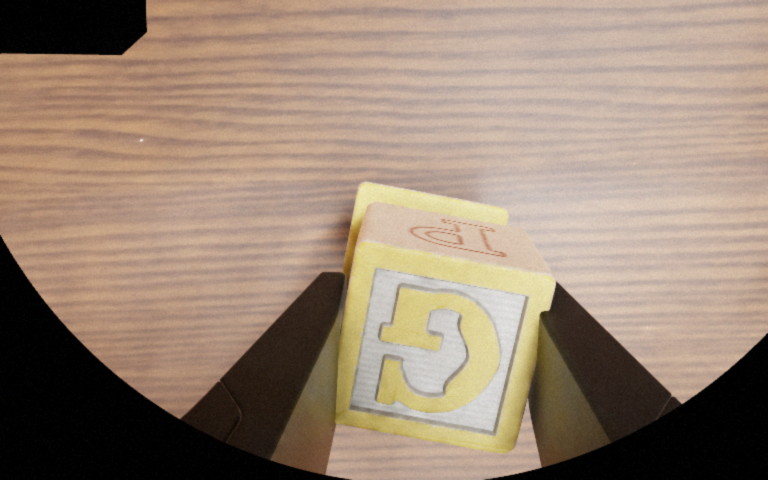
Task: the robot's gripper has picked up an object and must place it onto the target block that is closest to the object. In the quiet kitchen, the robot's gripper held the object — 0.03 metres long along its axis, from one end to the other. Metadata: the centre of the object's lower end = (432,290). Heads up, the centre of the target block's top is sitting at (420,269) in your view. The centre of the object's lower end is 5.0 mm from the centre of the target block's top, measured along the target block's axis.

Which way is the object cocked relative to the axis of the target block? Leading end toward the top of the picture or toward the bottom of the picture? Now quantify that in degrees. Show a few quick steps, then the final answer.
Leading end at (432,290)
20 mm back along its center line: (435,328)
If it were straight, that would be at (437,303)
The difference has a component of 25.5 px toward the bottom of the picture
At about 6.15 px/mm, that's 25.5 / 6.15 = 4.1 mm
Its tail end leans asin(4.1 / 20) = 12° that way, so its leading end points toward the top of the picture
=> Up, 12 degrees

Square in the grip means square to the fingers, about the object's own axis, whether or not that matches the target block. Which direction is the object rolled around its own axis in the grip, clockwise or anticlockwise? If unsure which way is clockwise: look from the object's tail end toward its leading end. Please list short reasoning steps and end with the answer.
Across its leading end, its midline runs from (354,276) to (510,305)
Square in the fingers, that would run from (352,288) to (512,292)
So it's rolled about 9° clockwise
=> Clockwise

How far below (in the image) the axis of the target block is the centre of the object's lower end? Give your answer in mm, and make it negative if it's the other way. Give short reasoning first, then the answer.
Leading end at (432,290), target block at (420,269)
Gap along the axis ≈ 5.0 mm
Pushed straight on, it lands at (431,288)
Its miss has a component of 18.3 px toward the bottom of the picture
Scale that way ≈ 5.13 px/mm
Offset = 18.3 / 5.13 = 3.6 mm
=> 3.6
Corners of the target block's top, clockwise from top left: (358,178), (511,207), (482,360), (329,331)
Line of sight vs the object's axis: 18 degrees
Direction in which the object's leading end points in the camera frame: [0.03, -0.24, 0.97]
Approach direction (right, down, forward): [0.02, -0.03, 1.00]
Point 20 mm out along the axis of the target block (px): (423,278)
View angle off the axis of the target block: 4 degrees
